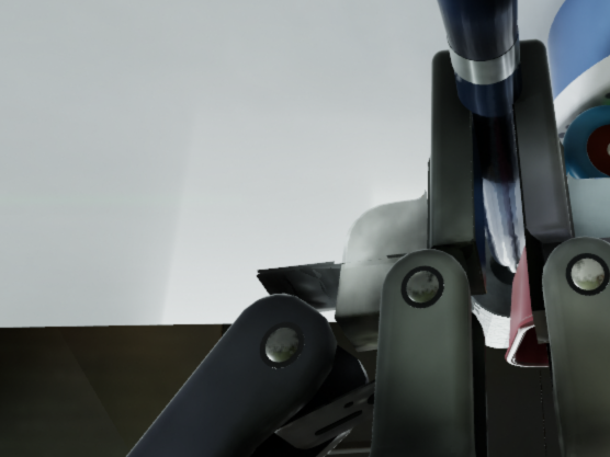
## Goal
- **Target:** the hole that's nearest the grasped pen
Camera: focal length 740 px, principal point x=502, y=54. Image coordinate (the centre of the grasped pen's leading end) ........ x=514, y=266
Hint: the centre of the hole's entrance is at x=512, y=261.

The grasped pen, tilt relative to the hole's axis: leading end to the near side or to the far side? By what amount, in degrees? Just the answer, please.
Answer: near side, 1°

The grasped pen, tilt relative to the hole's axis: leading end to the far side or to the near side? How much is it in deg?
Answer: near side, 1°

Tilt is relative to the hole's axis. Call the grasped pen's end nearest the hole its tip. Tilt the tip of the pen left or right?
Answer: Left

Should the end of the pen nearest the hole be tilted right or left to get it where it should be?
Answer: left

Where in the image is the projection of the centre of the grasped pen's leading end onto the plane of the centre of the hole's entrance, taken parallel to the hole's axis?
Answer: x=512, y=273

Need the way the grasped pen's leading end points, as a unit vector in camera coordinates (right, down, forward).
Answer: [0.06, 0.59, 0.80]

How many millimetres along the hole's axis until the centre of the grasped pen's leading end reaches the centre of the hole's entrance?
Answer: 6.3 mm

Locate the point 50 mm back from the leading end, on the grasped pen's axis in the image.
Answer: x=502, y=175

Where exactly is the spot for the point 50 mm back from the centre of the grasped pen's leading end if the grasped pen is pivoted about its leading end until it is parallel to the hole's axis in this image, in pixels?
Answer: x=539, y=189

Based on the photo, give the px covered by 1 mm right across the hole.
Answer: 3.8

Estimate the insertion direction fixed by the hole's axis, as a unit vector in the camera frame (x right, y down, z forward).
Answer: [-0.08, 0.54, 0.84]

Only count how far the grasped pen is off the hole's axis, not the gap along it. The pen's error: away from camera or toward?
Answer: Toward the camera.

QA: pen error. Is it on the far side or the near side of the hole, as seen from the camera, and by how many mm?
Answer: Near side, 2.9 mm
